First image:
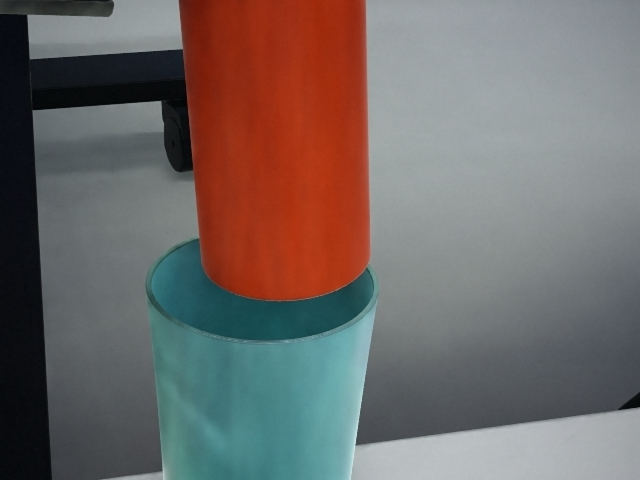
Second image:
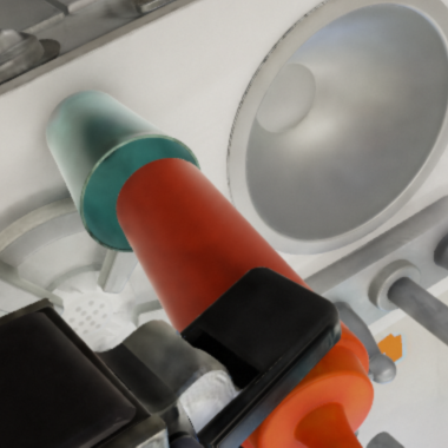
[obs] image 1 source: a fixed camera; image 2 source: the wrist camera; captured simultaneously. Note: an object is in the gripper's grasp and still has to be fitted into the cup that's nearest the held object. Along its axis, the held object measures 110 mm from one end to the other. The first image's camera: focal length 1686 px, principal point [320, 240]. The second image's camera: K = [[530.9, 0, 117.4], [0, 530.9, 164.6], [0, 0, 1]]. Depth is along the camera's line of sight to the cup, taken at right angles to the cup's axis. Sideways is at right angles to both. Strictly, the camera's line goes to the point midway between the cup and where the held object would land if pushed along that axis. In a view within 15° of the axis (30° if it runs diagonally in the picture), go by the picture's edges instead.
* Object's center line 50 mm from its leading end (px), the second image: [226, 292]
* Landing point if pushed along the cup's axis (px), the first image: [285, 282]
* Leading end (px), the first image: [286, 259]
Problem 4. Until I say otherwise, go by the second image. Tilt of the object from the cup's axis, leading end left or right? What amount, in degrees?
Right, 4°
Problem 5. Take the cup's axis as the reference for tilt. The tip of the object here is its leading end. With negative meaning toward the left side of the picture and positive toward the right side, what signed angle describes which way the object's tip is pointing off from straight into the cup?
+4°
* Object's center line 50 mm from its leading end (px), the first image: [273, 27]
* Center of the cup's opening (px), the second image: [143, 196]
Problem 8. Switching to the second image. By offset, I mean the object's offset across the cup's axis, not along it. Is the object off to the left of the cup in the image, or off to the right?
It's off to the right.
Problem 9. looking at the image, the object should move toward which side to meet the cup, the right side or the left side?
the left side
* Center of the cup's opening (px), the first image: [262, 281]
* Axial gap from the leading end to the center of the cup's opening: 5.4 mm
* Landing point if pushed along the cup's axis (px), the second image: [155, 193]
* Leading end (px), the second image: [161, 200]
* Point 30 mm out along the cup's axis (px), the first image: [266, 147]
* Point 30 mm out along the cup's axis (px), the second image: [181, 241]
